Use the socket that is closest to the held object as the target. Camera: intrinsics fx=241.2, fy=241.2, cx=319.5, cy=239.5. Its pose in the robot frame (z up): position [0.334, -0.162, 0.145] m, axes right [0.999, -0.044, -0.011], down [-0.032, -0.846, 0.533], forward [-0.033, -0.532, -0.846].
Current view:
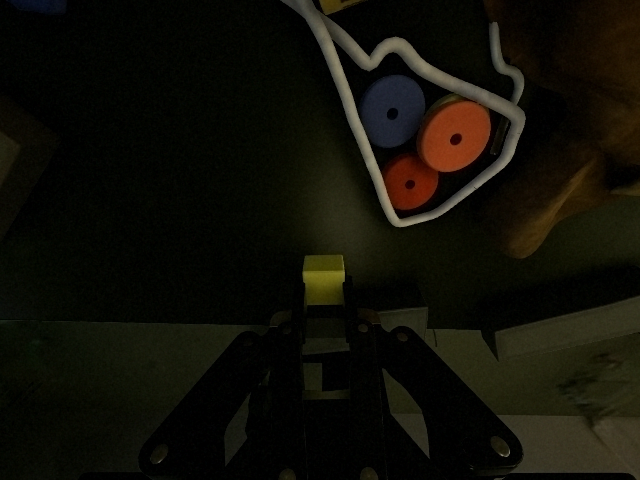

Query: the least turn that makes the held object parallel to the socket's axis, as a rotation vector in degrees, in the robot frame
[6, 0, 0]
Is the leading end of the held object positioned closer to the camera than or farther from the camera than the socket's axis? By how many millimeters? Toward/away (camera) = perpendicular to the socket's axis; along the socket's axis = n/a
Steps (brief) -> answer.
Leading end at (324, 295), socket at (321, 294)
Gap along the axis ≈ 6.7 mm
Pushed straight in, it lands at (325, 301)
Its miss has a component of 7.8 px closer to the camera
Scale that way ≈ 0.98 px/mm
Offset = 7.8 / 0.98 = 8.0 mm
Final answer: 8.0 mm closer
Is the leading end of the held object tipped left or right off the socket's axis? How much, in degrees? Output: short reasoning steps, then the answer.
Leading end at (324, 295)
20 mm back along its center line: (323, 272)
If it were straight, that would be at (323, 274)
The difference has a component of 0.1 px right
At about 1.46 px/mm, that's 0.1 / 1.46 = 0.1 mm
Its back end leans asin(0.1 / 20) = 0° that way
Final answer: 0°
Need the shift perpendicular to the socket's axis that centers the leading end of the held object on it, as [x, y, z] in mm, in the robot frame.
[-2.7, 0.0, -7.9]
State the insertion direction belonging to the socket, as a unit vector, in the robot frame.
[0.00, -1.00, 0.00]
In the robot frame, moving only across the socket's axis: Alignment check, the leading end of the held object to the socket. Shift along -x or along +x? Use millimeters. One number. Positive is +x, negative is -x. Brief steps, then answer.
Move right ≈ -2.4 mm, along [1.00, 0.00, -0.04]
Move farther from the camera ≈ 8.0 mm, along [-0.04, 0.00, -1.00]
x: -2.4 × 1.0 + 8.0 × -0.04 = -2.7 mm
Final answer: -2.7
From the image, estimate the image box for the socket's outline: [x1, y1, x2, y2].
[302, 283, 340, 306]
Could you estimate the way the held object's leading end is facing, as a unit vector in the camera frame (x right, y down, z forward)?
[0.04, 0.89, 0.44]
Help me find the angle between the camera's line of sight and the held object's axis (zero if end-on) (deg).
51
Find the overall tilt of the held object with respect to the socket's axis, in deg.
6
